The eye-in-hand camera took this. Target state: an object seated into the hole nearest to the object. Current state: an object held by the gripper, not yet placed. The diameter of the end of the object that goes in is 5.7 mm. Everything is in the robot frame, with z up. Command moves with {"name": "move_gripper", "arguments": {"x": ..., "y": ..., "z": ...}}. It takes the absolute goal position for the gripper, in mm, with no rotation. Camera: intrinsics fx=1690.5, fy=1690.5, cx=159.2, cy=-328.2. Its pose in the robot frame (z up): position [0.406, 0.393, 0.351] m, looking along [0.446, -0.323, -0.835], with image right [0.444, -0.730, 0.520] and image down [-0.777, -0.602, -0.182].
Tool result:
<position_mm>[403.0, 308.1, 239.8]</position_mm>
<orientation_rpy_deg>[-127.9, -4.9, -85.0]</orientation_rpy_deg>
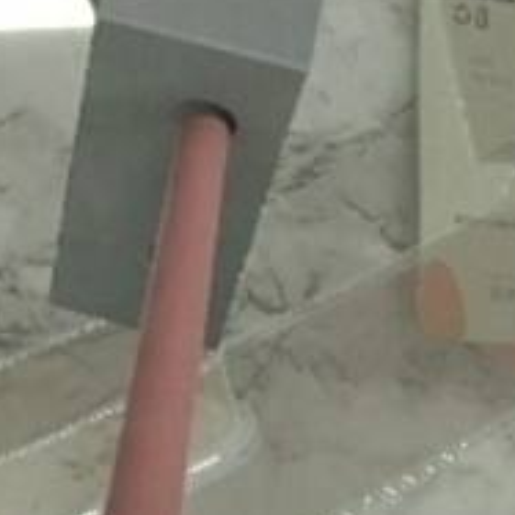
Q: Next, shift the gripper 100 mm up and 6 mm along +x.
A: {"name": "move_gripper", "arguments": {"x": 409.0, "y": 308.1, "z": 339.8}}

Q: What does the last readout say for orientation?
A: [-127.9, -4.9, -85.0]
